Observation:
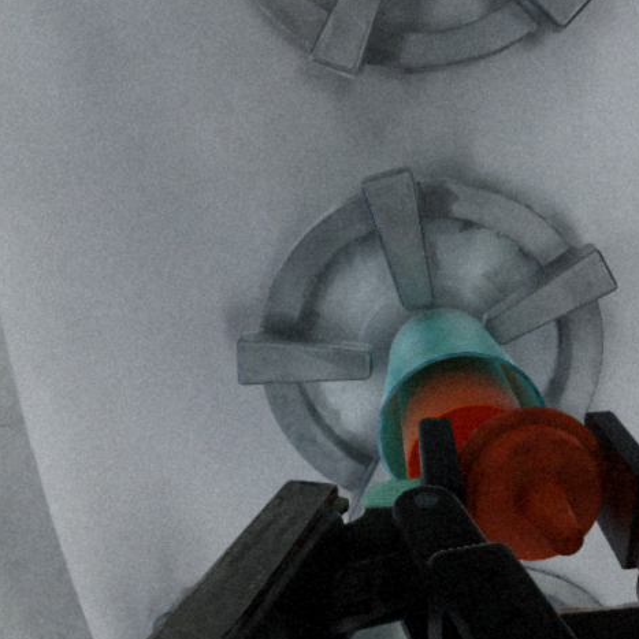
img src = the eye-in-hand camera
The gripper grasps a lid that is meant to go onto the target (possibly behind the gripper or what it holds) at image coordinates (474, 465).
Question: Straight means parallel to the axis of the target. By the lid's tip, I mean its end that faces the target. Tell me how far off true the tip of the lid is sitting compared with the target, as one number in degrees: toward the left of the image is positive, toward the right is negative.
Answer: 5.7°
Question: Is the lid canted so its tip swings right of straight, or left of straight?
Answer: Left
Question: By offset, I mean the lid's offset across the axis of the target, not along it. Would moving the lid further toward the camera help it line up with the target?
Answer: No
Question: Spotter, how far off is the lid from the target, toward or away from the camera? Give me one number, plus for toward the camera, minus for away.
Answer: +6.2 mm
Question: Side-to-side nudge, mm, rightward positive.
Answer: -10.8 mm
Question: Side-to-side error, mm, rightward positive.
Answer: 10.8 mm
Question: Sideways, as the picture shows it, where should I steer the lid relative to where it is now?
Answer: Further left
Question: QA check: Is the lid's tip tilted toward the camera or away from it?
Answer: The tip is tilted 5.7° away from the camera.
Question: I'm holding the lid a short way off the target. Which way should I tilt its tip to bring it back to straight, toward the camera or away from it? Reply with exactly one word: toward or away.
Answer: toward
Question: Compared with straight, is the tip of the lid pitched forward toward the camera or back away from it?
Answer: The tip is pitched back away from the camera.
